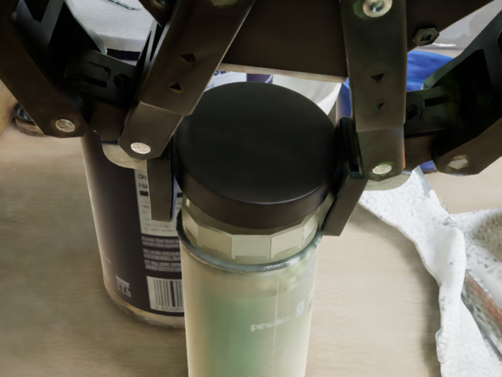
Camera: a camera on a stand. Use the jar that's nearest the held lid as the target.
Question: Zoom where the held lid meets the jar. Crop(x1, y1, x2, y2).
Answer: crop(140, 70, 400, 330)
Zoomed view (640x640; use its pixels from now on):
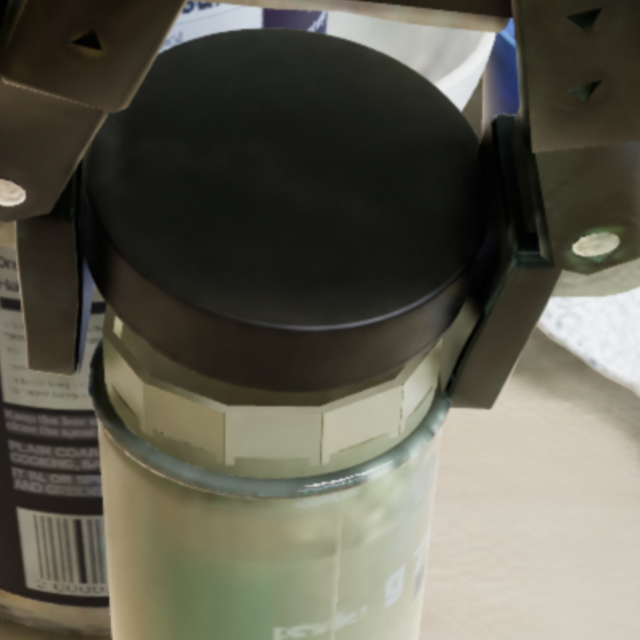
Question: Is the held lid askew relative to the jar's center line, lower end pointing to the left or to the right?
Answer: left
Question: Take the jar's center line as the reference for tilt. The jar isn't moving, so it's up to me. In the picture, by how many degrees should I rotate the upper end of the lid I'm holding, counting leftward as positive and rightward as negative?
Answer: 5°
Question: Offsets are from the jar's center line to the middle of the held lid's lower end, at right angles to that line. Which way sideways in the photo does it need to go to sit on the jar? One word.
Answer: left
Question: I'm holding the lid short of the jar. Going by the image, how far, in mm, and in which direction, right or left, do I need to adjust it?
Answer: 1.0 mm, left
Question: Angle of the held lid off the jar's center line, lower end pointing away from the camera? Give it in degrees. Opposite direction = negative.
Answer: 17
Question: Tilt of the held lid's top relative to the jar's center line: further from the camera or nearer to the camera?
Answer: nearer
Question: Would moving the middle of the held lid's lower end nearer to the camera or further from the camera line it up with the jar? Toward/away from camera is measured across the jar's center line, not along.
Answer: nearer
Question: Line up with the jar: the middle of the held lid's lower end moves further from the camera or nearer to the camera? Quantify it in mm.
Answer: nearer, 2.7 mm
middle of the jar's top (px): (270, 308)
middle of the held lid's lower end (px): (280, 229)
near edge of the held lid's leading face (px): (270, 392)
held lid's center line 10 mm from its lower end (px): (289, 175)
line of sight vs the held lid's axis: 41 degrees
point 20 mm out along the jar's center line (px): (273, 172)
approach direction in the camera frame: [-0.02, 0.83, 0.56]
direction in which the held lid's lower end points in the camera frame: [-0.11, 0.62, 0.78]
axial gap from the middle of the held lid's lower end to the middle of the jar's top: 10.3 mm
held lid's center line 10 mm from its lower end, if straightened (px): (282, 159)
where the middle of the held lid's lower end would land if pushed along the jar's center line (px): (278, 296)
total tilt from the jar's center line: 18 degrees
